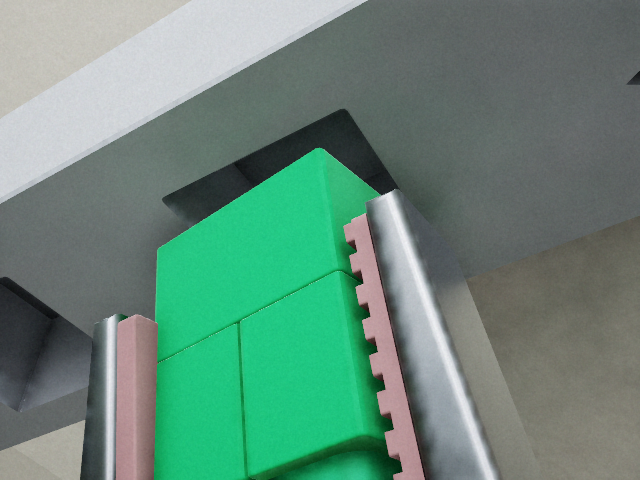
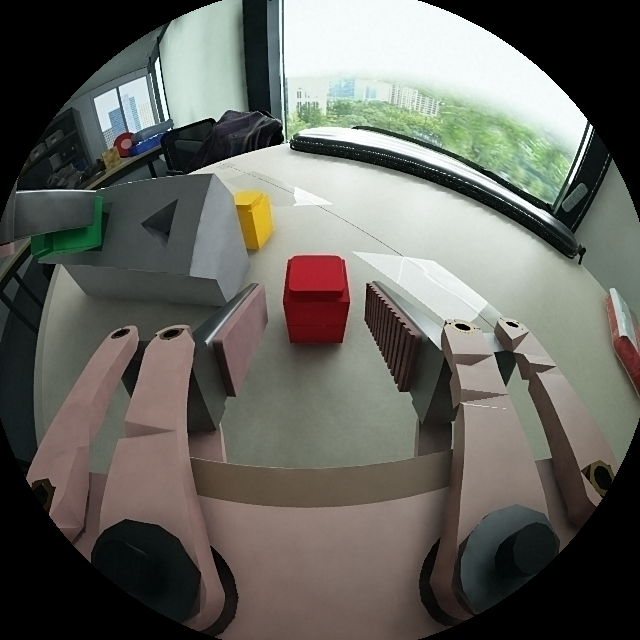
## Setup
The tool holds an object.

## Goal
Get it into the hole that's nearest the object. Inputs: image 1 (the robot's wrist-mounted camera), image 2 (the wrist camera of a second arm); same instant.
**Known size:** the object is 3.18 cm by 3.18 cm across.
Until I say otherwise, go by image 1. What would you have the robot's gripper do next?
Tilt the object's rear end 6.2° to the left and 9.4° nearer to the camera, pivoting on its leading end. Roll it 8.3° clockwise, as seen from its rear end. Then guide it straight in.

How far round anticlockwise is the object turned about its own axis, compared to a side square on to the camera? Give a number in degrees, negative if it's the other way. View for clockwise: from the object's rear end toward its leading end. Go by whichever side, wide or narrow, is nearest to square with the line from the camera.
35.4
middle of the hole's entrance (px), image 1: [305, 224]
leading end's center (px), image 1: [302, 245]
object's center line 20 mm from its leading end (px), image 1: [317, 362]
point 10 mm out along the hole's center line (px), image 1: [304, 270]
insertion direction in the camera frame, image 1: [-0.01, -0.71, 0.71]
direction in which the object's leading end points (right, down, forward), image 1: [-0.11, -0.81, 0.58]
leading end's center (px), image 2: [89, 225]
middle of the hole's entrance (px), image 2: [94, 227]
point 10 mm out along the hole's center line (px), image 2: [83, 224]
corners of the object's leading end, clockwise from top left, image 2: [79, 208], [102, 196], [101, 245], [79, 252]
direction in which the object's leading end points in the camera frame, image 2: [0.00, -0.30, 0.95]
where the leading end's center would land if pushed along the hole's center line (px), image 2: [94, 226]
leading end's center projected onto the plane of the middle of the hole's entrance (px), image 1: [303, 224]
